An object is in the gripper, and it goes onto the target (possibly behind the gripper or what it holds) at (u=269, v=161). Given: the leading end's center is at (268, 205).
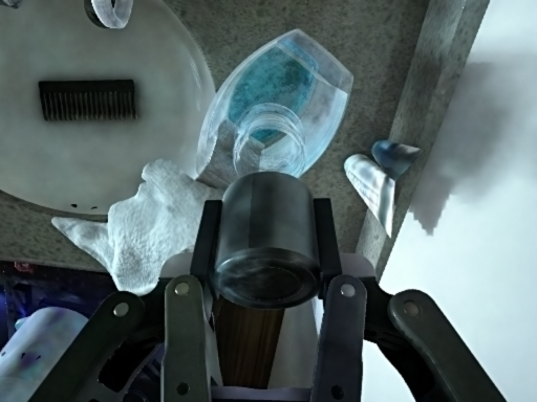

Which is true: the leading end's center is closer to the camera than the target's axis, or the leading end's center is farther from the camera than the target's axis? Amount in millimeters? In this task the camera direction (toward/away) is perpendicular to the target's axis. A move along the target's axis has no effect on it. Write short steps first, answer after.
Leading end at (268, 205), target at (269, 161)
Gap along the axis ≈ 14.0 mm
Pushed straight on, it lands at (269, 193)
Its miss has a component of 32.2 px farther from the camera
Scale that way ≈ 1.88 px/mm
Offset = 32.2 / 1.88 = 17.1 mm
=> 17.1 mm farther

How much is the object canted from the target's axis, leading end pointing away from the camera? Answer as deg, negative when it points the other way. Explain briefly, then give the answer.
If it were straight, the object would be seen about 27° from end-on
It's seen about 46° from end-on
Its rear end leans 46 - 27 = 19° farther from the camera, so its leading end points closer to the camera
=> -19

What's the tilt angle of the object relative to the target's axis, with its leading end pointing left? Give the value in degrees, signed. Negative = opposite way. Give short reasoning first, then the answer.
Leading end at (268, 205)
30 mm back along its center line: (267, 259)
If it were straight, that would be at (268, 241)
The difference has a component of 0.3 px left
At about 2.57 px/mm, that's 0.3 / 2.57 = 0.1 mm
Its rear end leans asin(0.1 / 30) = 0° that way
=> 0

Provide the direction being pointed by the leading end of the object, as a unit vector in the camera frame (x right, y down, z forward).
[0.01, -0.70, 0.71]

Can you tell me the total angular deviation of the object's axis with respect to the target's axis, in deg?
19
